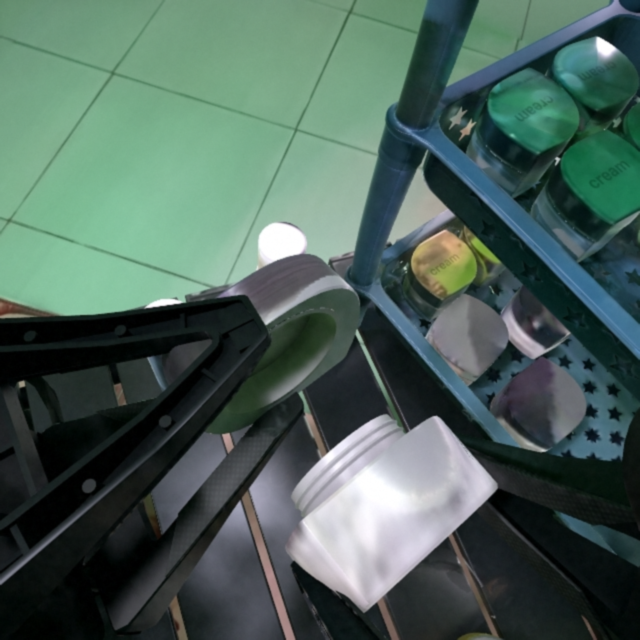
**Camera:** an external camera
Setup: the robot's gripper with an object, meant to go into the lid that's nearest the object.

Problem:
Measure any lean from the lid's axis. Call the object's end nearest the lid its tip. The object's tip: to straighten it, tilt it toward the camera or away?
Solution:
Away, by 3°.

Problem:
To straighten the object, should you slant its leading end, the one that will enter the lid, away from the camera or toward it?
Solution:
away

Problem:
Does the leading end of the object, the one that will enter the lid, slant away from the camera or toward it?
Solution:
toward

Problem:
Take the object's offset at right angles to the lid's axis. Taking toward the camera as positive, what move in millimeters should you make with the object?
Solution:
18.9 mm
